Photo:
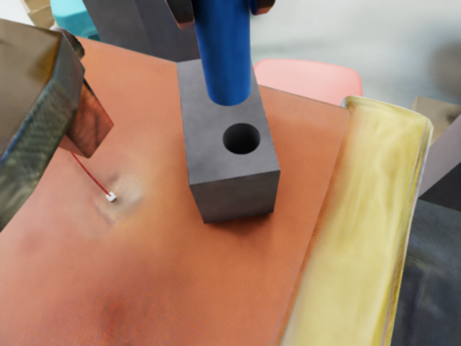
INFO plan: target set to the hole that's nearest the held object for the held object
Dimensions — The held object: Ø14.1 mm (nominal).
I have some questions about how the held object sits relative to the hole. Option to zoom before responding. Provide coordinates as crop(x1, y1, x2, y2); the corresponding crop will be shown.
crop(120, 0, 320, 200)
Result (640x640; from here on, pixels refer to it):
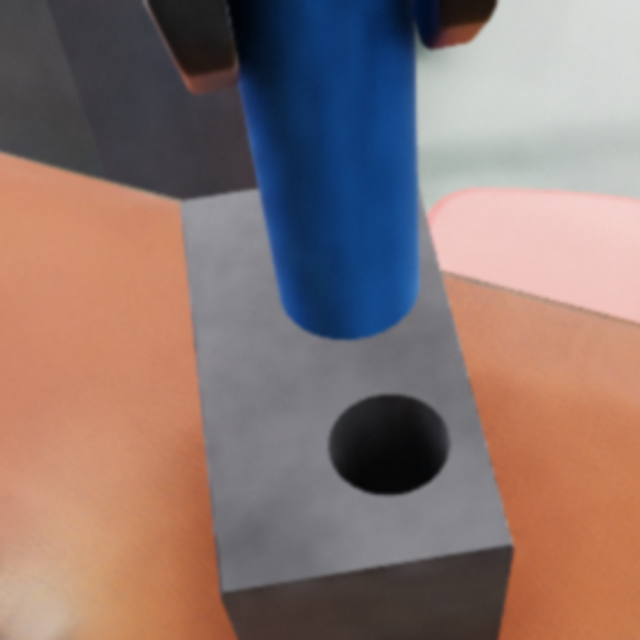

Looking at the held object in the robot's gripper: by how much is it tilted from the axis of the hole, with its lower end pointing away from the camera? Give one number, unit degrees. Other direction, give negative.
-1

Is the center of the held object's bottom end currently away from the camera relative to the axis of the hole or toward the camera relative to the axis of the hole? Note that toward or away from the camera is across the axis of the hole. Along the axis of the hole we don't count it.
Away

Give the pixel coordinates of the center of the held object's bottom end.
[349, 291]

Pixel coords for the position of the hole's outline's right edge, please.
[449, 439]

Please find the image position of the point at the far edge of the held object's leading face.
[346, 240]

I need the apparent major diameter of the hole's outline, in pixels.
122

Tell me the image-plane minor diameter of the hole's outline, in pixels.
101

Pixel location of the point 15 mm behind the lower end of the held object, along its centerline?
[337, 171]

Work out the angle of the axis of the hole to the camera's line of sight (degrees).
34

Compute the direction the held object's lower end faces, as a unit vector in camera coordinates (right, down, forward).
[0.07, 0.48, 0.88]

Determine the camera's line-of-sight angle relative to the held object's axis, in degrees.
43

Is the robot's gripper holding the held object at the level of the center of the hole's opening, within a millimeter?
No

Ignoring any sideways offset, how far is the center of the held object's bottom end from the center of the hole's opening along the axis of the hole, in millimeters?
26.0 mm

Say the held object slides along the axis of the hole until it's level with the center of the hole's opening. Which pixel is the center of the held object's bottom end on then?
[362, 437]
